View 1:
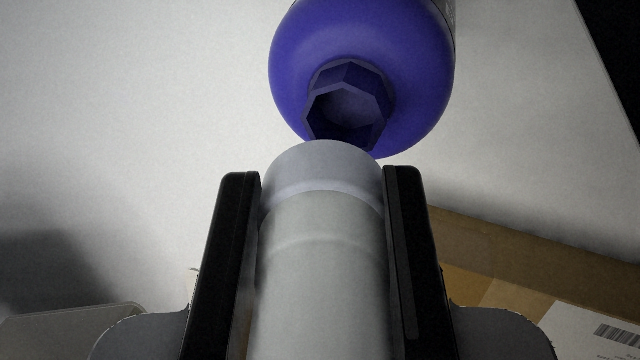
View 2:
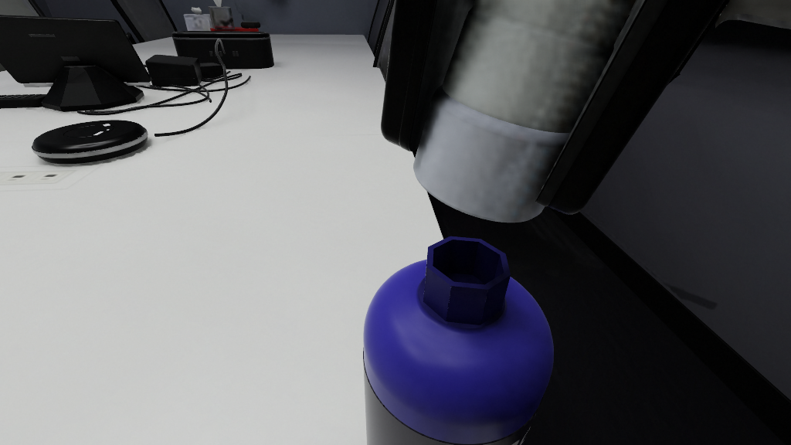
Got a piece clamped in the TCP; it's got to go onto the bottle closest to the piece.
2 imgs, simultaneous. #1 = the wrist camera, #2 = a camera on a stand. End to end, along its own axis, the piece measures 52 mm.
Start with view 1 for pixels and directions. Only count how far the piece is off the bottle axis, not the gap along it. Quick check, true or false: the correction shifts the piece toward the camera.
True
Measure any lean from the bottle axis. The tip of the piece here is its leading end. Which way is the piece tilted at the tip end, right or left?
Left
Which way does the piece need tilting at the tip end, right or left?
Right
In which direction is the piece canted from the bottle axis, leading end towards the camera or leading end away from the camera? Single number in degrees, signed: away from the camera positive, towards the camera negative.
6
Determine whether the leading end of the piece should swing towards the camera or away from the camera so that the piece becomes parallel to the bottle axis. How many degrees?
6° towards
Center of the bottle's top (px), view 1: (342, 122)
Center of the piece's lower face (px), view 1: (324, 192)
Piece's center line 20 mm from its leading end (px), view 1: (323, 262)
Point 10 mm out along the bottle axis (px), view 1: (334, 145)
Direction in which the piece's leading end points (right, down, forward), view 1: [0.02, -0.55, 0.83]
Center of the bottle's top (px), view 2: (467, 260)
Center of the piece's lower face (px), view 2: (476, 183)
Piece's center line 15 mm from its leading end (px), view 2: (508, 105)
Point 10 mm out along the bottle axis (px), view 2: (473, 224)
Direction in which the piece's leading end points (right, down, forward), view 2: [-0.21, 0.80, 0.56]
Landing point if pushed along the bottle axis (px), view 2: (462, 270)
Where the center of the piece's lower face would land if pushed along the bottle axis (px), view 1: (343, 137)
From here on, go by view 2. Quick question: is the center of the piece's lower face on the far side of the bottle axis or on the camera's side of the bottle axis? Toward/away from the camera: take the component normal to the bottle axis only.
Camera's side
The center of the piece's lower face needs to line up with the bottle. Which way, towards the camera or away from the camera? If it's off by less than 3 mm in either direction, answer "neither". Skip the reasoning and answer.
Away
